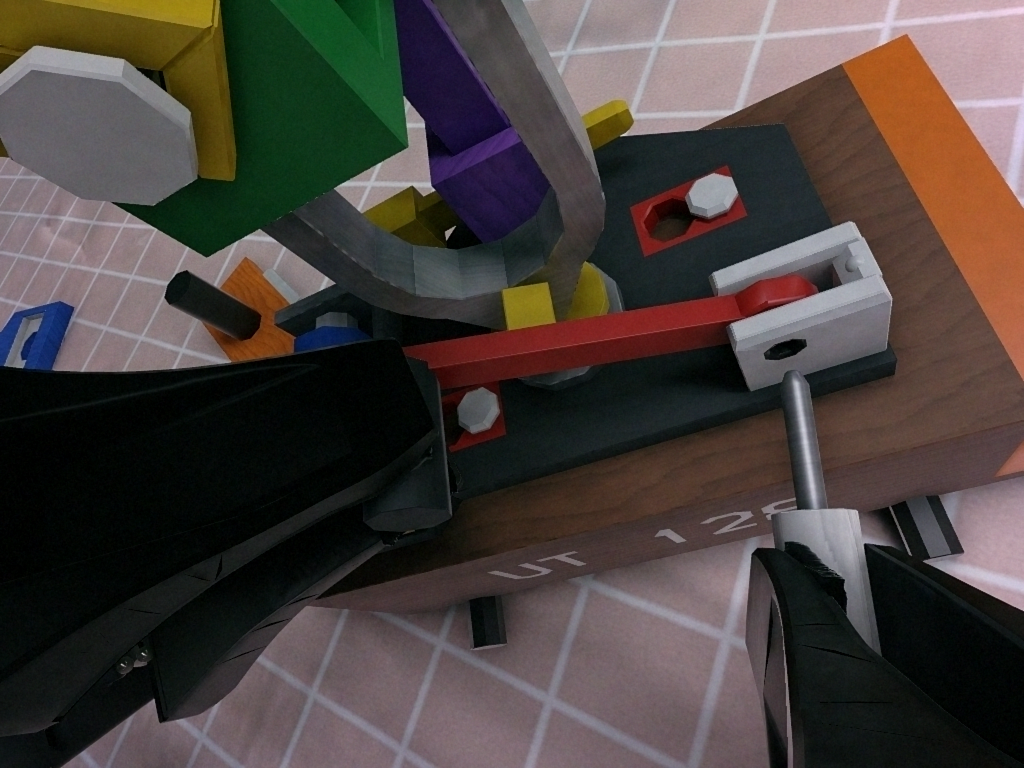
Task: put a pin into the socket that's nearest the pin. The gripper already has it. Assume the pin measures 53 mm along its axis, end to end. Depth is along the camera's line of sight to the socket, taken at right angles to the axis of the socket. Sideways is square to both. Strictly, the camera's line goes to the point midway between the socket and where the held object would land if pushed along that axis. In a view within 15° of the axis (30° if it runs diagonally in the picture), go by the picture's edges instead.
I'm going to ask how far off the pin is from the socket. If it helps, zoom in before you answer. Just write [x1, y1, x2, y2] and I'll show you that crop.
[650, 260, 950, 560]
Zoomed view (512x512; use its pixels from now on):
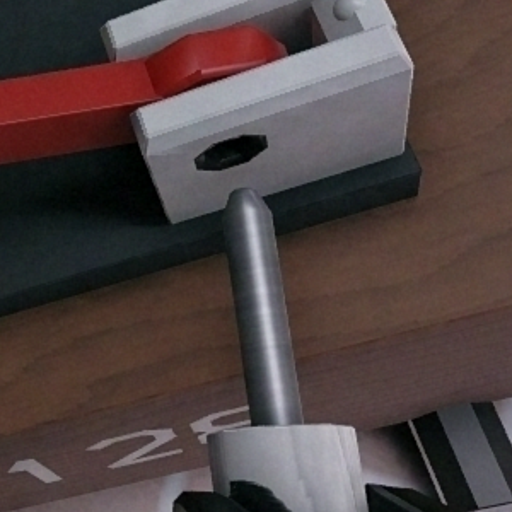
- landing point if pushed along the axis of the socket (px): [225, 145]

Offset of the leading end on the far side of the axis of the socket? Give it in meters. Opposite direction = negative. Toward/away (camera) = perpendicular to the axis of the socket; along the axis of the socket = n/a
-0.0023
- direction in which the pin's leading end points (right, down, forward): [-0.02, -0.96, 0.28]
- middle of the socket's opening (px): [230, 152]
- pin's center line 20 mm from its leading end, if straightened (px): [308, 360]
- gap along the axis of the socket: 0.0057 m
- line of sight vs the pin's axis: 75°
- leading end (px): [242, 190]

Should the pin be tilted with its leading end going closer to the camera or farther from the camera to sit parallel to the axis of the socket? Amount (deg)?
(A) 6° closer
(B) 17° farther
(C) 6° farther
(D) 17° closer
C
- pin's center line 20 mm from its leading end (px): [269, 370]
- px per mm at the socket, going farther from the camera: 3.5

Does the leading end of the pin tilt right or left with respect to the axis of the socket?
right

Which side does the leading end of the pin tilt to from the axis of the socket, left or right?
right
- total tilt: 13°
